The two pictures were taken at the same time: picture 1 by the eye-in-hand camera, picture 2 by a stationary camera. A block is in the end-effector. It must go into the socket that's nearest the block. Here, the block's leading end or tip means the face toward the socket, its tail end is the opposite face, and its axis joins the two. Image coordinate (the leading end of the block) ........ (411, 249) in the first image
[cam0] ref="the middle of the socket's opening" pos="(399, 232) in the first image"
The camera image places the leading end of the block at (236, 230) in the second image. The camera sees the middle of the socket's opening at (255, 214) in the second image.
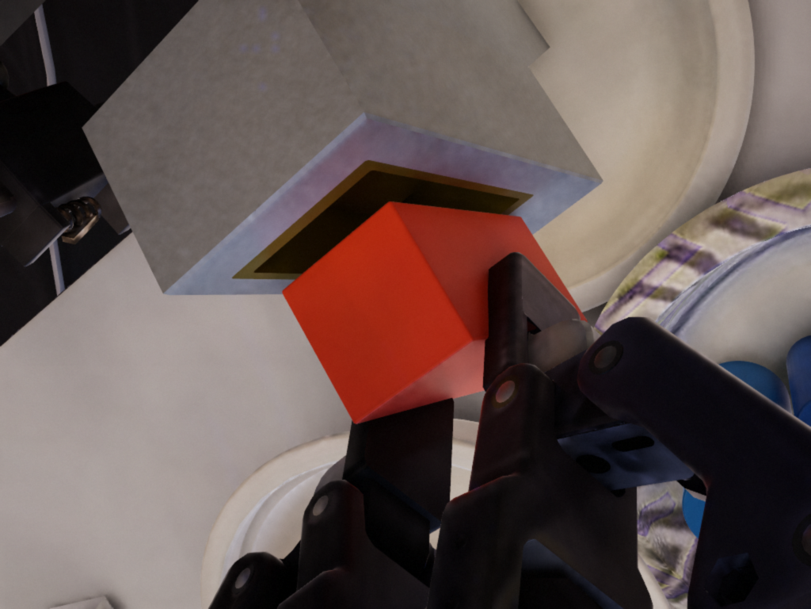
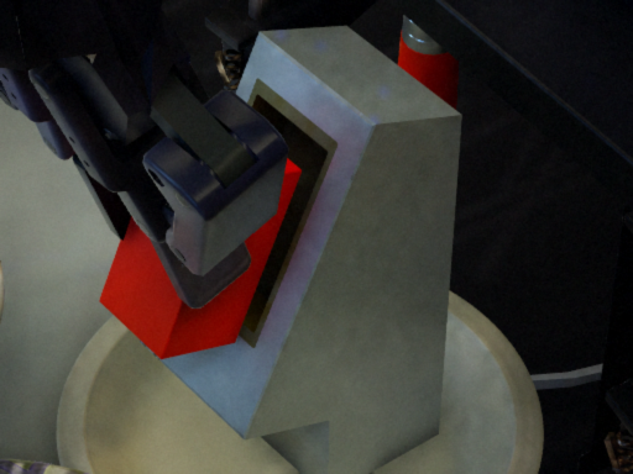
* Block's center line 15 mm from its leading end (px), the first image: (448, 309)
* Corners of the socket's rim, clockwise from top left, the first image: (252, 272), (371, 169), (520, 198), (419, 276)
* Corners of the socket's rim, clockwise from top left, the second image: (257, 93), (328, 152), (254, 333), (187, 273)
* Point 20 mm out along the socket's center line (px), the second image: (204, 221)
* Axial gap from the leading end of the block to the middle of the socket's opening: 2 mm
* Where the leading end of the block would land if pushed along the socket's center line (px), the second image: (241, 229)
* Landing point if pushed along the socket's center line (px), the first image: (407, 241)
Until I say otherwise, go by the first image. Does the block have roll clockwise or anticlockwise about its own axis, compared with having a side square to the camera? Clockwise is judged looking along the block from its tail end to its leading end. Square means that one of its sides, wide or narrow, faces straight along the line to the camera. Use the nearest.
Anticlockwise
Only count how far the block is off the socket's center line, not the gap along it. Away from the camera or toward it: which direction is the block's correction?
Toward the camera.
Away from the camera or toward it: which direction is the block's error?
Away from the camera.
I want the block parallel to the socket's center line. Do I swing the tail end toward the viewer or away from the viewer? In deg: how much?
1° toward
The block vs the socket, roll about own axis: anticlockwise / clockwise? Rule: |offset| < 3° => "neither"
neither
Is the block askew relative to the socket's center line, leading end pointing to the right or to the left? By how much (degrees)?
1° left
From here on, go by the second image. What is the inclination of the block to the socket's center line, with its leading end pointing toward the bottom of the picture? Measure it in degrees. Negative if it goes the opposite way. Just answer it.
-1
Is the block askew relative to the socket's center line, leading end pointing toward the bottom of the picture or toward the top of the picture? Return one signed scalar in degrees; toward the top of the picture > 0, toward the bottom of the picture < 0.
1
